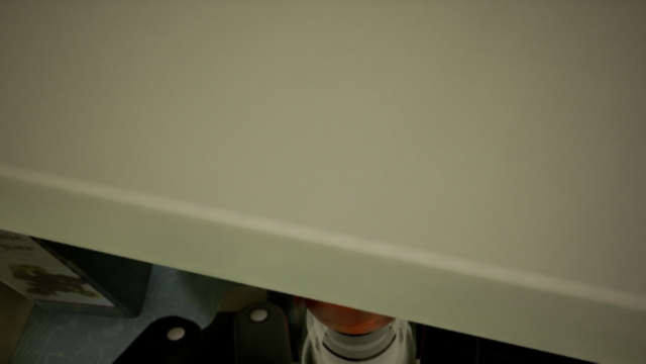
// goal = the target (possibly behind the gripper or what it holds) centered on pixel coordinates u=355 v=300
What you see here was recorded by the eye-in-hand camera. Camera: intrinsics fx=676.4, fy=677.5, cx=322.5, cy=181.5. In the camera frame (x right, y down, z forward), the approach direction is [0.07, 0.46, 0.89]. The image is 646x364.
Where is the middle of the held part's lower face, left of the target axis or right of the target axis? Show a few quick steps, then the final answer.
Lower end at (355, 279), target at (355, 300)
Gap along the axis ≈ 6.4 mm
Pushed straight on, it lands at (356, 286)
Its miss has a component of 2.5 px right
Scale that way ≈ 3.44 px/mm
Offset = 2.5 / 3.44 = 0.7 mm
So: Right
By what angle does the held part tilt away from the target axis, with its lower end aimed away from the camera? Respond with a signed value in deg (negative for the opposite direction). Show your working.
Lower end at (355, 279)
10 mm back along its center line: (354, 266)
If it were straight, that would be at (354, 267)
The difference has a component of 0.8 px farther from the camera
At about 3.5 px/mm, that's 0.8 / 3.5 = 0.2 mm
Its upper end leans asin(0.2 / 10) = 1° that way, so its lower end points closer to the camera
So: -1
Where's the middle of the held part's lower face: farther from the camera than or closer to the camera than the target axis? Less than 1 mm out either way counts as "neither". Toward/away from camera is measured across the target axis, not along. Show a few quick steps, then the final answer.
Lower end at (355, 279), target at (355, 300)
Gap along the axis ≈ 6.4 mm
Pushed straight on, it lands at (356, 286)
Its miss has a component of 13.5 px farther from the camera
Scale that way ≈ 3.32 px/mm
Offset = 13.5 / 3.32 = 4.1 mm
So: Farther
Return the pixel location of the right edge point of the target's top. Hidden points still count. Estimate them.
(400, 296)
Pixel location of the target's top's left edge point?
(310, 304)
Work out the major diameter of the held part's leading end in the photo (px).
111 px
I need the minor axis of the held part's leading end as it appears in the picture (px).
105 px
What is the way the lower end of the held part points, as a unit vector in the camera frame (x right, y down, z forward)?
[0.06, 0.48, 0.88]
